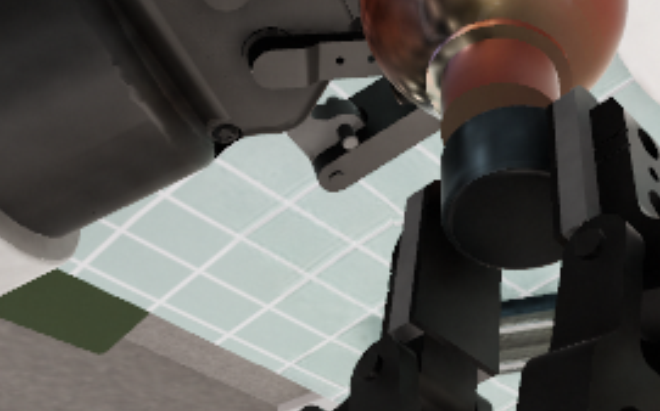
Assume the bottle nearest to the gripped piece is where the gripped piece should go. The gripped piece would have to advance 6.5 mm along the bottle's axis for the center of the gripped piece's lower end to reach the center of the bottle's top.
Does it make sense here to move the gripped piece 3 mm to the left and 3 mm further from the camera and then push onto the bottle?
Not yet. That move goes the wrong way. Shift the gripped piece 3 mm to the left and 3 mm nearer to the camera. Then slide it straight on.

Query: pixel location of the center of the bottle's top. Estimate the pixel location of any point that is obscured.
(502, 130)

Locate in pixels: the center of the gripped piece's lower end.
(517, 162)

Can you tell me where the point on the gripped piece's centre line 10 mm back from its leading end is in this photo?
(520, 199)

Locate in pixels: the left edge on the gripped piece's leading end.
(440, 167)

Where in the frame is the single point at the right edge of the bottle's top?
(564, 126)

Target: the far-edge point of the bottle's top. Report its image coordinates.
(505, 174)

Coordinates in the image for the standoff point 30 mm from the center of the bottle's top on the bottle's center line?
(508, 243)

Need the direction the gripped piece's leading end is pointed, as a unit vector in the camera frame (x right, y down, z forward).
[-0.07, -0.74, 0.67]

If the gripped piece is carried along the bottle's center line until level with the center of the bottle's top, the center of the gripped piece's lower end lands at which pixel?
(515, 140)

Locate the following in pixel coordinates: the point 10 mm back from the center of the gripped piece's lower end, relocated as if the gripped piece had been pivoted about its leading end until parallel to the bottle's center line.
(519, 199)

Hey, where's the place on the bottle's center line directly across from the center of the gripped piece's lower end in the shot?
(503, 152)
